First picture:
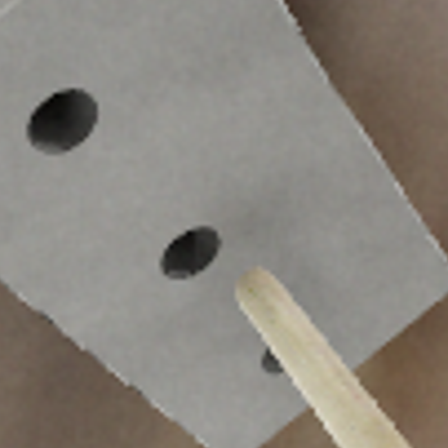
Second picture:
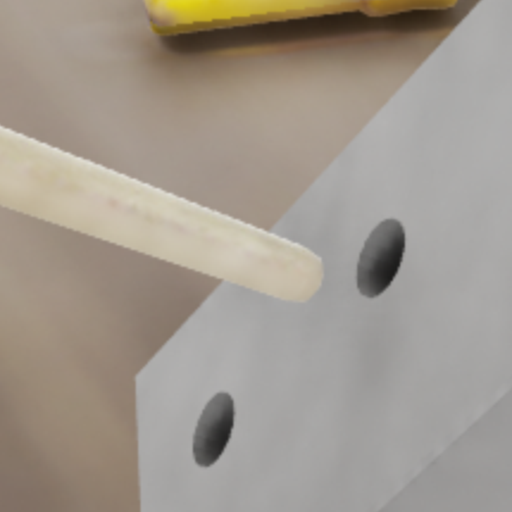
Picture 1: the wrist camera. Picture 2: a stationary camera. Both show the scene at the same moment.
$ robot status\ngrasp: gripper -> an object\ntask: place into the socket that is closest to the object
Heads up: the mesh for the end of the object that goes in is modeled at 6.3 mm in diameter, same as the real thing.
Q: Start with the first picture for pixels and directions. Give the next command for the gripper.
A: Shift the object 3.8 mm left and 2.3 mm closer to the camera. Then guide it straight in.
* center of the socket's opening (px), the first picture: (190, 253)
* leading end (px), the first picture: (247, 277)
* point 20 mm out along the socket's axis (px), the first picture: (272, 362)
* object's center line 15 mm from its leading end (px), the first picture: (309, 360)
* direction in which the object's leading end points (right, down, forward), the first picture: [-0.54, -0.74, 0.40]
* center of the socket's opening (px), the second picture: (380, 257)
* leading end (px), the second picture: (316, 281)
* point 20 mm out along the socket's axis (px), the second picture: (210, 193)
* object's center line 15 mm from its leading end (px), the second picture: (184, 233)
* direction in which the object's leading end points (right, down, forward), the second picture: [0.82, 0.34, 0.46]
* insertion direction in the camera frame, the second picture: [0.82, 0.34, 0.47]
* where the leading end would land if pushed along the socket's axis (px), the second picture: (369, 300)
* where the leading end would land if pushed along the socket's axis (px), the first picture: (222, 244)
